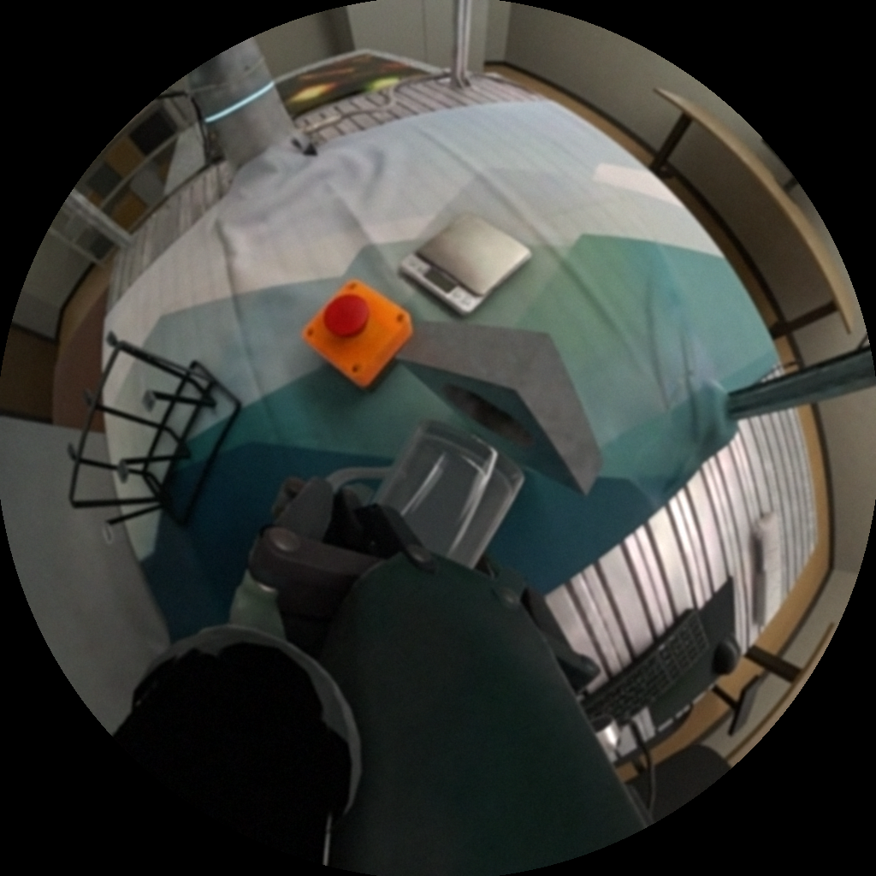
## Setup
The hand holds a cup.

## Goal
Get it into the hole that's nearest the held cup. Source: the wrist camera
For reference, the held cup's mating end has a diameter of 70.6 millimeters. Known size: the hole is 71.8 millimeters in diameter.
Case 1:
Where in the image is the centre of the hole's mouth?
(486, 416)
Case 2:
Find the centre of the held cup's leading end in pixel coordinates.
(470, 451)
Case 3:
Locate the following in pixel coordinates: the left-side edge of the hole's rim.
(440, 387)
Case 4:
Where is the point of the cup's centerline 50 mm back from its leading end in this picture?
(427, 525)
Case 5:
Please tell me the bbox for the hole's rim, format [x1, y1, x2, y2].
[440, 383, 535, 446]
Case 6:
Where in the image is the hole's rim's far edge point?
(481, 425)
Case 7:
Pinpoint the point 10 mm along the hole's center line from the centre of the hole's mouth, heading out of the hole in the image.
(478, 429)
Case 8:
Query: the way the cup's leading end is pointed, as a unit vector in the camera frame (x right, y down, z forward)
[0.50, -0.84, 0.21]
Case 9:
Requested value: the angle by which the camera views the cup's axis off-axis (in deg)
77°
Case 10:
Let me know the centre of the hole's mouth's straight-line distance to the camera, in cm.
19.9 cm
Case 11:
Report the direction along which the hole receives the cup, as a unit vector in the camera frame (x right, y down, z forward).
[0.54, -0.84, 0.07]
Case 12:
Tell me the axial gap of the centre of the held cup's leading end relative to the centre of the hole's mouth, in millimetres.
26.3 mm
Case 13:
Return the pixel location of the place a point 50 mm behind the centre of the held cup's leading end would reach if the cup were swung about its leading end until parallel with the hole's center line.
(424, 522)
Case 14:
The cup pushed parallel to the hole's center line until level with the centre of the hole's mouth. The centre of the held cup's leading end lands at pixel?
(494, 414)
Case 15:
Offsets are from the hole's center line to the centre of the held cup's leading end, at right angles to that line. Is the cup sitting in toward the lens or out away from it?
in
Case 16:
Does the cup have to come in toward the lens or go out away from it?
out
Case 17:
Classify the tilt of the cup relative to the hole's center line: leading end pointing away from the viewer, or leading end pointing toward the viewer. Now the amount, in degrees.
Away, 8°
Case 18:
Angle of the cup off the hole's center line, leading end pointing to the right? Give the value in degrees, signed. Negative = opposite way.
-3
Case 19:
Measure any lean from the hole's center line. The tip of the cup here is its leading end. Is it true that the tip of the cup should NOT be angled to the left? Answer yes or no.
yes
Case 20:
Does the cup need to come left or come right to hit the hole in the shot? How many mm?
Left, 3.0 mm
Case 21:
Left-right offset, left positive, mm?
-3.0 mm
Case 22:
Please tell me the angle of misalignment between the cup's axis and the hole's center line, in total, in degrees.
8°
